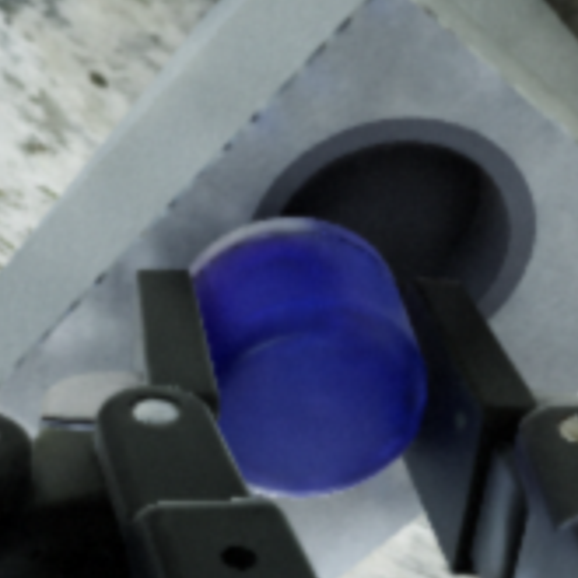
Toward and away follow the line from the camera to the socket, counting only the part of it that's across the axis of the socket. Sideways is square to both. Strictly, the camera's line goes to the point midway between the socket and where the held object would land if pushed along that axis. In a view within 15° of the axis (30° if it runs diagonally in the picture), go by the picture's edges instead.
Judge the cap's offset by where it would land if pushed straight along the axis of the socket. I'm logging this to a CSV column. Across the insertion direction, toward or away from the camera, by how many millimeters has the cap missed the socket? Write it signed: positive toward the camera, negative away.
-3
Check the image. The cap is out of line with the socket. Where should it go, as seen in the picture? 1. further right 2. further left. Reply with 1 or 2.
1
